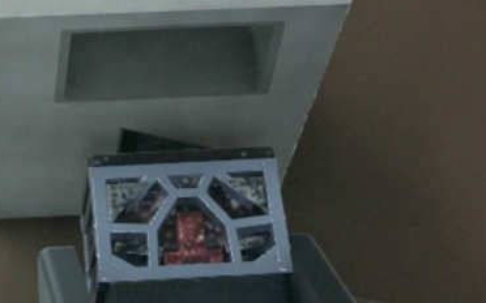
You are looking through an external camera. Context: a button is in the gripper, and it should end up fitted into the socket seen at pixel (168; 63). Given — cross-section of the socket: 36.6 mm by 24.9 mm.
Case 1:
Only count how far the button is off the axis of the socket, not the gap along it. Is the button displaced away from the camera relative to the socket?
Yes
